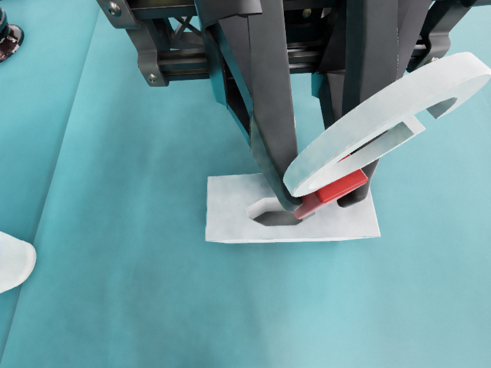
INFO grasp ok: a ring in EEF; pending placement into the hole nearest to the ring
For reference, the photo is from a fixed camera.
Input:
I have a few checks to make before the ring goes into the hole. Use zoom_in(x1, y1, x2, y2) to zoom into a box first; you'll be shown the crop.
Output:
zoom_in(200, 40, 430, 270)
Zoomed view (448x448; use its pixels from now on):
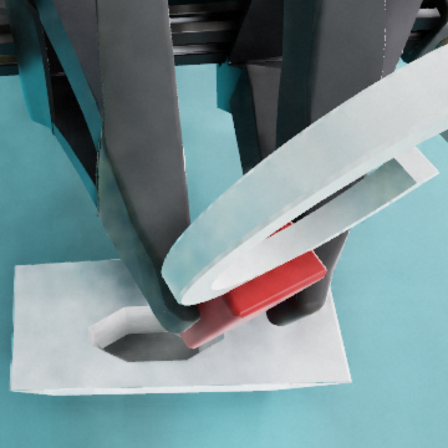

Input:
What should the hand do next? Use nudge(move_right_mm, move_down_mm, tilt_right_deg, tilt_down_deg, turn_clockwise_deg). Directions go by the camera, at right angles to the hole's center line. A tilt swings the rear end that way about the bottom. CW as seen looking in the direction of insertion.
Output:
nudge(-9.6, 2.8, -5, 0, 0)

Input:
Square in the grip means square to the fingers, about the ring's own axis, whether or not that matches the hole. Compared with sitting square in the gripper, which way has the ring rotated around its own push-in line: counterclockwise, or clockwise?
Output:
It has rotated counterclockwise, by 24 degrees.

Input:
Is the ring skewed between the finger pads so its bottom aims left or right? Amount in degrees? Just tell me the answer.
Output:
0°

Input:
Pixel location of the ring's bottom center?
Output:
(204, 310)

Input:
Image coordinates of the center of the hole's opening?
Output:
(154, 332)

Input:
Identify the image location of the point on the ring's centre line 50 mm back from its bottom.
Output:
(379, 151)

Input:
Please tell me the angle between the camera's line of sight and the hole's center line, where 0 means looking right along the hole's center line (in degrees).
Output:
10°

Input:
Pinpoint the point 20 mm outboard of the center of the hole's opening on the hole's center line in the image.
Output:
(159, 311)

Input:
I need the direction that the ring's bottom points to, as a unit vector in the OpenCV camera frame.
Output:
[0.03, 0.31, 0.95]

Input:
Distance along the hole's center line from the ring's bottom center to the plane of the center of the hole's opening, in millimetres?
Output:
Hard to tell from nearly end-on: probably 5 to 16 mm. A side view would settle it.

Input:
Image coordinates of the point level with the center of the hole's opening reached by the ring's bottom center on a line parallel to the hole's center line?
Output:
(198, 319)

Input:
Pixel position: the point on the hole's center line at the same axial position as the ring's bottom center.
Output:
(156, 326)
